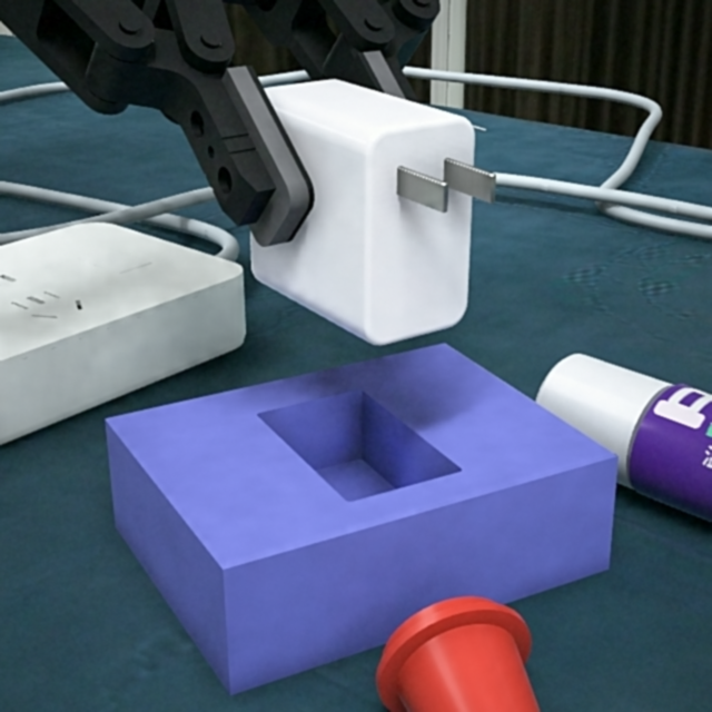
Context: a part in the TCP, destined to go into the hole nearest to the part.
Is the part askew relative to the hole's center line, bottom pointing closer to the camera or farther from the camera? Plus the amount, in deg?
0°
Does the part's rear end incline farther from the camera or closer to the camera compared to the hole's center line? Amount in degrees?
0°
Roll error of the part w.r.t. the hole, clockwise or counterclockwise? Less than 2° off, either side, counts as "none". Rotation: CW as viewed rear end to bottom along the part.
Counterclockwise
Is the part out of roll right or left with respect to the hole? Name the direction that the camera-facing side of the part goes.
Right
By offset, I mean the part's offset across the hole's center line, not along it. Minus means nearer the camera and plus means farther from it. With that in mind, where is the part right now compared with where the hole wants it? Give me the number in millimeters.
+5 mm
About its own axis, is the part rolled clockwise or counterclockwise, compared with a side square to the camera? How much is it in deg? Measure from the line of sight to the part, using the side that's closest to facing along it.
Counterclockwise, 35°
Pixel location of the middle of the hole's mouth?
(354, 440)
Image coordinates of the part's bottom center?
(355, 304)
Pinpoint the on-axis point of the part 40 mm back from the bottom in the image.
(356, 142)
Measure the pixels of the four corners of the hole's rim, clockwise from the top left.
(255, 413), (360, 389), (464, 470), (347, 502)
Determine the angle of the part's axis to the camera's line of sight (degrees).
69°
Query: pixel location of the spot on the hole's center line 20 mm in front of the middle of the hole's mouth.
(354, 367)
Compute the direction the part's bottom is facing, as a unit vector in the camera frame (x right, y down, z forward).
[-0.01, 0.92, 0.40]
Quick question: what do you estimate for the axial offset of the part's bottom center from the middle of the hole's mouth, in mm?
35 mm
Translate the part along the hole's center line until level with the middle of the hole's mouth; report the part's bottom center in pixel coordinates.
(356, 431)
